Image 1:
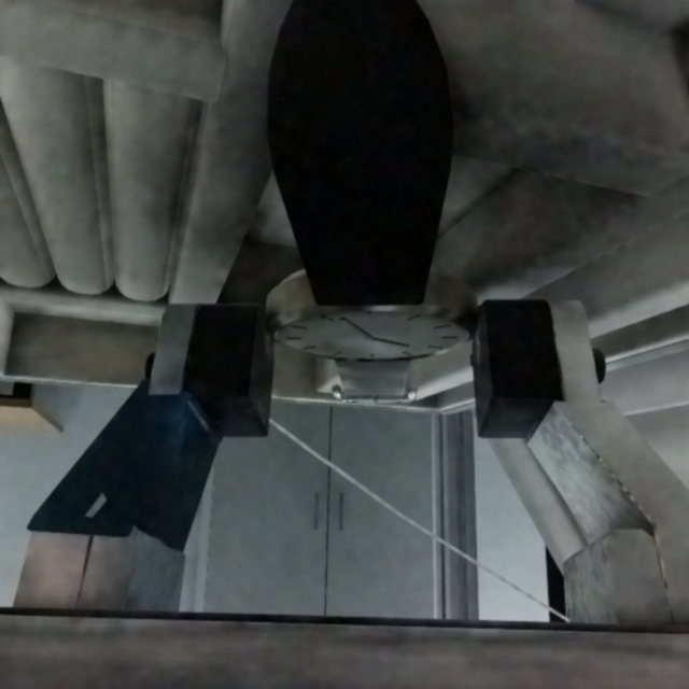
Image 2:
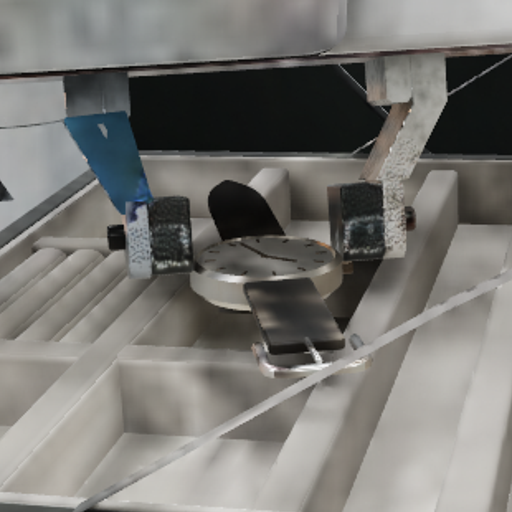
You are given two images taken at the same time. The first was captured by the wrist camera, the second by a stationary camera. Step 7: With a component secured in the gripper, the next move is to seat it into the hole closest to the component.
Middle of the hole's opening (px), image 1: (374, 269)
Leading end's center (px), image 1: (371, 293)
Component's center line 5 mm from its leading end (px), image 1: (371, 322)
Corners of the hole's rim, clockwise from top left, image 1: (293, 123), (642, 198), (410, 335), (211, 312)
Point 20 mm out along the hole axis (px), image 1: (372, 390)
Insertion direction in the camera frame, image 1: [0.02, -0.97, 0.25]
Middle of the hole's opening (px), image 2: (267, 295)
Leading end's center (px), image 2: (266, 288)
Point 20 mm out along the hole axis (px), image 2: (263, 212)
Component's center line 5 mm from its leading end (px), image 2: (266, 267)
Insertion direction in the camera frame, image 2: [0.04, 0.95, 0.31]
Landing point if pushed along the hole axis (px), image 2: (267, 300)
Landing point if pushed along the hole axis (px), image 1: (371, 277)

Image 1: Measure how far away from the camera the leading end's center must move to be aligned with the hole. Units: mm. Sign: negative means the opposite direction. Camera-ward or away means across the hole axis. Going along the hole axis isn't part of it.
-3.6

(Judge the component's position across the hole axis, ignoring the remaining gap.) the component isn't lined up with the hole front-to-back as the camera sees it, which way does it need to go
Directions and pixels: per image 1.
forward, toward the camera

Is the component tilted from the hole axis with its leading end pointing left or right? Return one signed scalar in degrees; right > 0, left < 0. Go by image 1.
-0.7
